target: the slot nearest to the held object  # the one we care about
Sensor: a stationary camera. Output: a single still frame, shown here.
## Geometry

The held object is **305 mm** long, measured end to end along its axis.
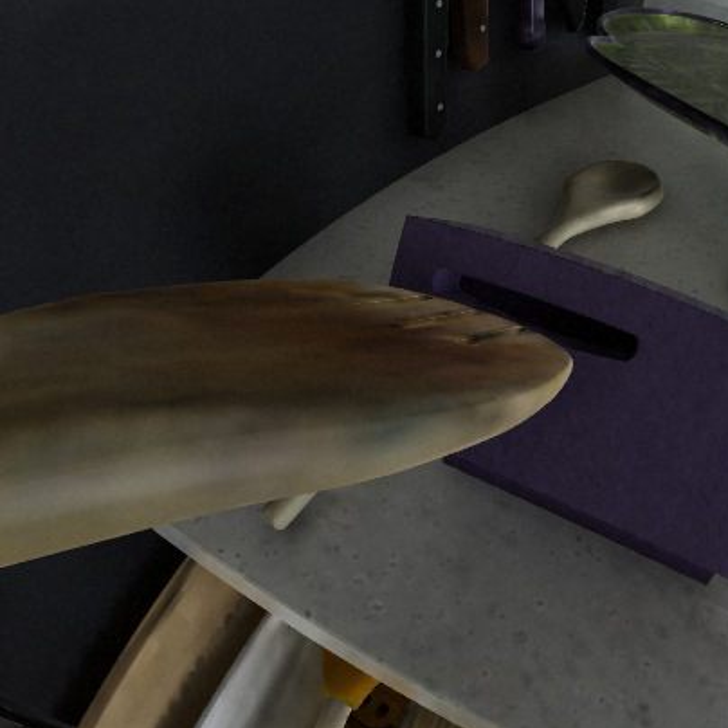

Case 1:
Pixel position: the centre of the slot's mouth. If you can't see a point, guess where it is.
[527, 315]
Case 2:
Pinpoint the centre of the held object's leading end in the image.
[482, 318]
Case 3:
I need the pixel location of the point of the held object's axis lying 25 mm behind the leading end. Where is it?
[413, 328]
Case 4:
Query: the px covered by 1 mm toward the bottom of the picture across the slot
4.8
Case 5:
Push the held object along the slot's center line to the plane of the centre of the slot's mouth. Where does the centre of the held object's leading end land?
[498, 316]
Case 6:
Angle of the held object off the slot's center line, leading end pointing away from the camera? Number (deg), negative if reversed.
1
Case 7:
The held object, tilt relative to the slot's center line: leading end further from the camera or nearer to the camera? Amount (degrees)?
1 deg further
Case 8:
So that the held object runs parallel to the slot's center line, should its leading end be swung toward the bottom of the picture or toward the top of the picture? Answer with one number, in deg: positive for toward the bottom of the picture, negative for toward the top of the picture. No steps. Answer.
0
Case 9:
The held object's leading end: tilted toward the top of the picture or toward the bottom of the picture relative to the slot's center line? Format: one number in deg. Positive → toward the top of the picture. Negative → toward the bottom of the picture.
0
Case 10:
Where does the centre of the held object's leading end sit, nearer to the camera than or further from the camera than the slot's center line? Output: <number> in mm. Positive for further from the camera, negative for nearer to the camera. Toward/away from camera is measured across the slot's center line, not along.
6.4
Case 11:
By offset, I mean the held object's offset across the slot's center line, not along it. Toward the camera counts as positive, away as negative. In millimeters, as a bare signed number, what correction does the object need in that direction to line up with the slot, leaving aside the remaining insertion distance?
6.4
